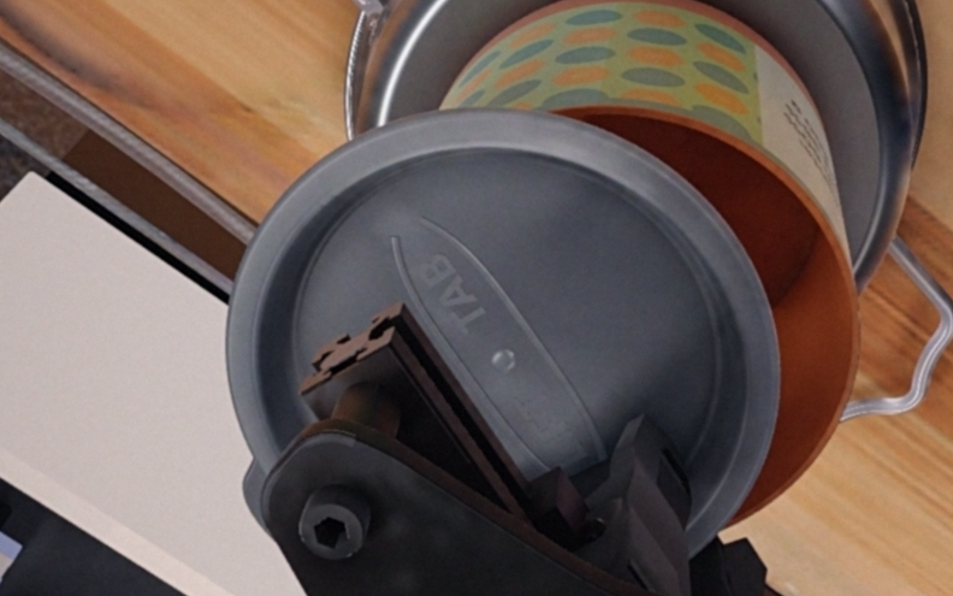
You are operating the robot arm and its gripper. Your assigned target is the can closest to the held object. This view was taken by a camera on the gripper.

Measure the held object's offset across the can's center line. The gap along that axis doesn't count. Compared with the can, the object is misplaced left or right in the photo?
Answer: Left
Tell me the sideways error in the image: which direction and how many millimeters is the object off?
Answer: Left, 12.3 mm
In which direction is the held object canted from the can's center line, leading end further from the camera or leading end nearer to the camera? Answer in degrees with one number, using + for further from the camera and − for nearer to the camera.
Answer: 2
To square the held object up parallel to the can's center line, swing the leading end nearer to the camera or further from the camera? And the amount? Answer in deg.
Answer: 2° nearer
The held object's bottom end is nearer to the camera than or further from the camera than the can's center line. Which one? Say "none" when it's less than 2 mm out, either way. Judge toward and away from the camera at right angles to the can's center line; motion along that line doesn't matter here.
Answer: none
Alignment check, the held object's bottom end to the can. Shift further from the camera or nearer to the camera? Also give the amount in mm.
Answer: 1.4 mm further
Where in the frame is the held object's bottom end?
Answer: (504, 359)
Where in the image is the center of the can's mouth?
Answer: (606, 346)
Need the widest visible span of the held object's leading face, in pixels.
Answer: 445
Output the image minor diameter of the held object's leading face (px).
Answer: 398
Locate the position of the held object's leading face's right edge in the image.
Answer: (726, 393)
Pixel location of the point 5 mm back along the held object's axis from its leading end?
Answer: (498, 377)
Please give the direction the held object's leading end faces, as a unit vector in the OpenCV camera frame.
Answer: [0.14, -0.46, 0.88]
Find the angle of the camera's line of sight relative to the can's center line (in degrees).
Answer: 27
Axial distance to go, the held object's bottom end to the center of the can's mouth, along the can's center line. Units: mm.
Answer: 9.6 mm
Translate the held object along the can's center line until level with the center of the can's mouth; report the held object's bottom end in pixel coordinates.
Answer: (511, 324)
